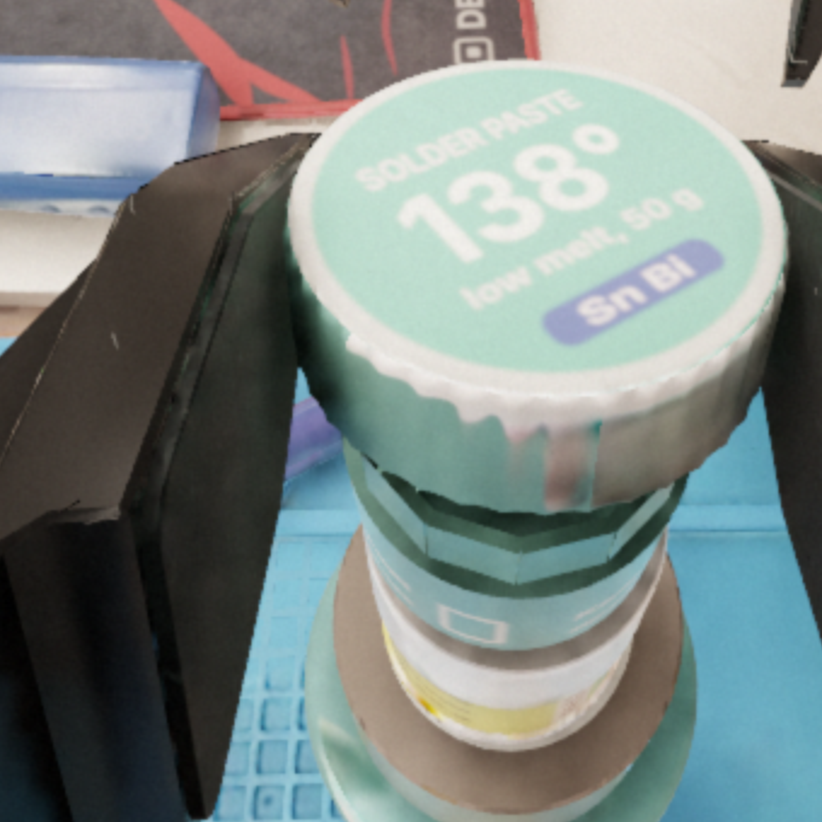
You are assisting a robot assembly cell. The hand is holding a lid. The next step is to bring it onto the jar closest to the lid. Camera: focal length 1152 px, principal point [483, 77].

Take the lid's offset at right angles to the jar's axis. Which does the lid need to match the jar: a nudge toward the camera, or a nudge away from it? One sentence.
It needs a nudge away from the camera.
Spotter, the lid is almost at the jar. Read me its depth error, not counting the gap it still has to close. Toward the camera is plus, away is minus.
+1.7 mm
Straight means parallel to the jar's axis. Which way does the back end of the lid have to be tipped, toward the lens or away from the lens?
Toward the lens
